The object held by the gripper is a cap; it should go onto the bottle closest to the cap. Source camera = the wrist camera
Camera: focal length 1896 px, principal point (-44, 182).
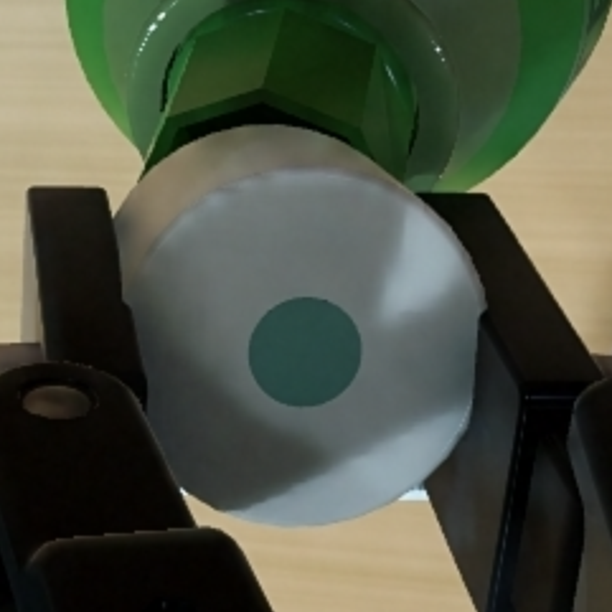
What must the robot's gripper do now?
Swing the cap's rear end 12.7° left and 23.0° away from the camera, pivoting on its leading end. Move the cap 1.7 mm left and 2.4 mm toward the camera. Then push it straight on.
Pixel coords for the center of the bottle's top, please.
(262, 205)
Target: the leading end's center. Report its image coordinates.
(260, 287)
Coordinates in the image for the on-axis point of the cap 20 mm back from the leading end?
(303, 350)
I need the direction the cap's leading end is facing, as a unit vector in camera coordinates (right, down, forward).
[-0.01, -0.19, 0.98]
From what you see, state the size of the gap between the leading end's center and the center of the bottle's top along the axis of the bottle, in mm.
9.8 mm
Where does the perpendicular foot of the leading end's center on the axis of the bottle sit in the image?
(247, 261)
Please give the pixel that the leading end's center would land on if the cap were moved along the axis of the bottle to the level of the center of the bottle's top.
(274, 230)
